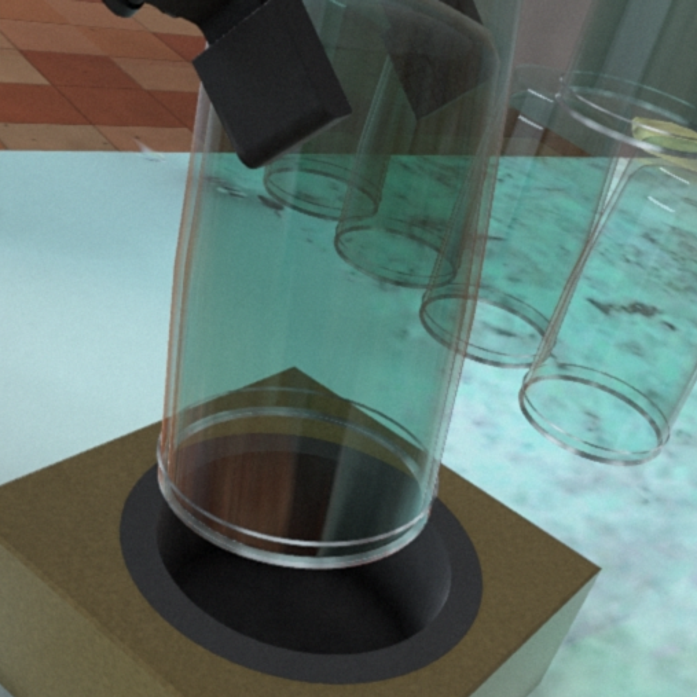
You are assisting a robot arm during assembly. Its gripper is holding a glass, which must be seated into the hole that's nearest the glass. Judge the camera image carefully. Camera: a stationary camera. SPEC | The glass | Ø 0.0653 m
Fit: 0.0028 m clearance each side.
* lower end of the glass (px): (297, 482)
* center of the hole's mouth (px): (308, 541)
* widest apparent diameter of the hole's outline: 300 px
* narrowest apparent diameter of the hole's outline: 195 px
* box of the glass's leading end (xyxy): [158, 412, 429, 569]
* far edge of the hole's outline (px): (328, 458)
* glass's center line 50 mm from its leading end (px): (327, 283)
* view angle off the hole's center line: 50 deg
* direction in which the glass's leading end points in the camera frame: [-0.18, 0.79, 0.58]
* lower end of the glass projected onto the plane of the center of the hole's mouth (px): (289, 516)
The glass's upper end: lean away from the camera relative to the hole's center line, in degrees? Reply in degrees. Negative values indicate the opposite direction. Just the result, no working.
3
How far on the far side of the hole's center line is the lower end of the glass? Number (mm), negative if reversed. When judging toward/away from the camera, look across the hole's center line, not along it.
7.5
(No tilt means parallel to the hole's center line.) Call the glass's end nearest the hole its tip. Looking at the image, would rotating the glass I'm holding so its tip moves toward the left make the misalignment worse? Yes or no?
No
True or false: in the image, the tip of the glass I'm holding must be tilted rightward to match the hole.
False
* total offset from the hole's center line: 9.6 mm
